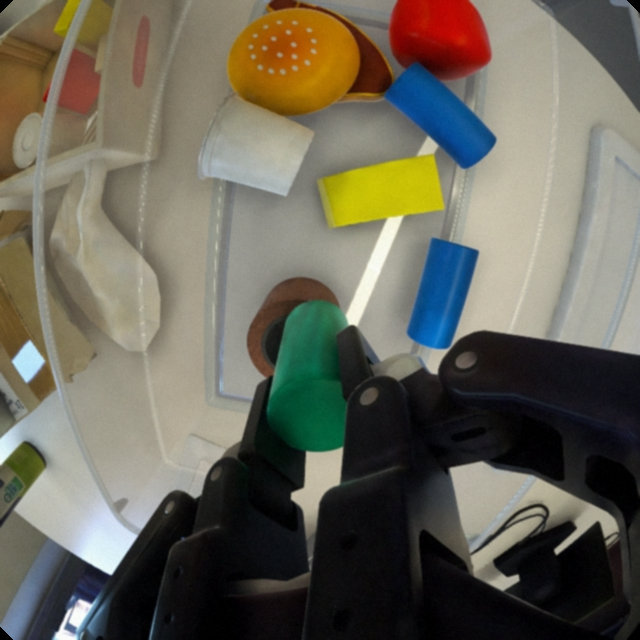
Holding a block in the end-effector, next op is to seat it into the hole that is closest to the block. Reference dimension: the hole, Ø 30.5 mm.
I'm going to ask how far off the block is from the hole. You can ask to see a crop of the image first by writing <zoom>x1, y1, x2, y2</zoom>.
<zoom>180, 210, 410, 440</zoom>
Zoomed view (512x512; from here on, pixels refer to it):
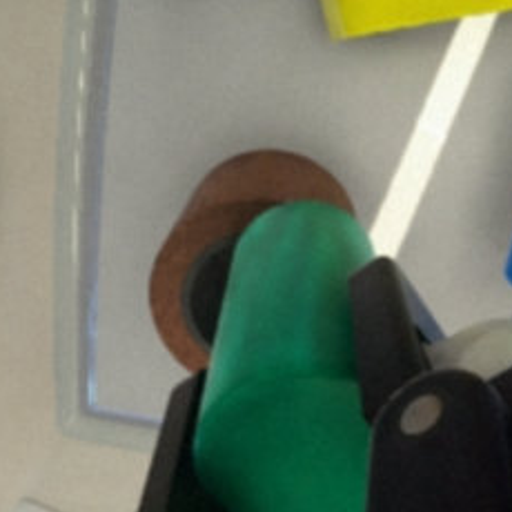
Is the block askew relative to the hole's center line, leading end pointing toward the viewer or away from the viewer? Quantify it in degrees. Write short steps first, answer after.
Leading end at (304, 266)
50 mm back along its center line: (305, 413)
If it were straight, that would be at (300, 408)
The difference has a component of 4.9 px away from the viewer
At about 6.01 px/mm, that's 4.9 / 6.01 = 0.8 mm
Its rear end leans asin(0.8 / 50) = 1° that way, so its leading end points toward the viewer
Final answer: toward, 1°
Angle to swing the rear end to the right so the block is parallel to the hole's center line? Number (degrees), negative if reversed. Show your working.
Leading end at (304, 266)
50 mm back along its center line: (305, 413)
If it were straight, that would be at (300, 408)
The difference has a component of 5.0 px to the right
At about 7.37 px/mm, that's 5.0 / 7.37 = 0.7 mm
Its rear end leans asin(0.7 / 50) = 1° that way, so its leading end points to the left
Final answer: -1
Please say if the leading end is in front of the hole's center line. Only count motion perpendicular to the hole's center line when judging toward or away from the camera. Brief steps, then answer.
Leading end at (304, 266), hole at (258, 305)
Gap along the axis ≈ 6.7 mm
Pushed straight in, it lands at (305, 254)
Its miss has a component of 55.5 px toward the viewer
Scale that way ≈ 4.27 px/mm
Offset = 55.5 / 4.27 = 13.0 mm
Final answer: yes
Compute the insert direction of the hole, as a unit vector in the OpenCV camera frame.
[0.00, -0.36, 0.93]
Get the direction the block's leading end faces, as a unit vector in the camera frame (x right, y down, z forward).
[-0.01, -0.37, 0.93]
